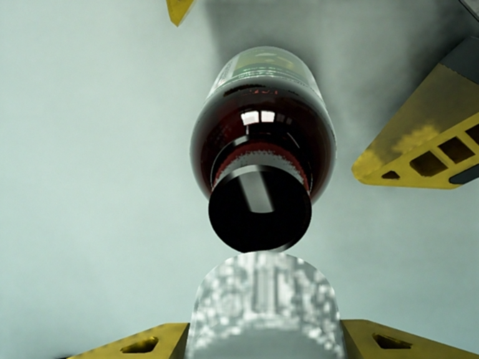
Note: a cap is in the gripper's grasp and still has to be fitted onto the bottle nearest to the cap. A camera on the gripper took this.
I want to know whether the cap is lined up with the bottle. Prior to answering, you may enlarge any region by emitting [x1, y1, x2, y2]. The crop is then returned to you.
[110, 69, 400, 359]
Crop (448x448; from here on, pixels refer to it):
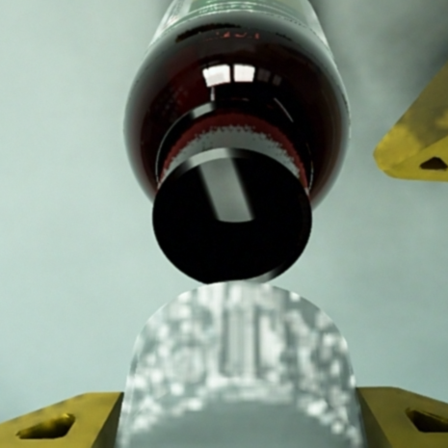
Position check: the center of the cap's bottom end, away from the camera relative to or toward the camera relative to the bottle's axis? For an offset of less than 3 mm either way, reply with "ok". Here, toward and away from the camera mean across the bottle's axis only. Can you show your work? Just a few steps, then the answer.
Leading end at [240, 373], bottle at [231, 221]
Gap along the axis ≈ 23.5 mm
Pushed straight on, it lands at [241, 277]
Its miss has a component of 55.0 px away from the camera
Scale that way ≈ 5.29 px/mm
Offset = 55.0 / 5.29 = 10.4 mm
=> Away
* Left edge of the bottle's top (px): [151, 218]
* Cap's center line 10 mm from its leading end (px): [240, 428]
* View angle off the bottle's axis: 29°
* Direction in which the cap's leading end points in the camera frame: [0.05, -0.41, 0.91]
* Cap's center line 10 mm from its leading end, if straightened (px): [239, 428]
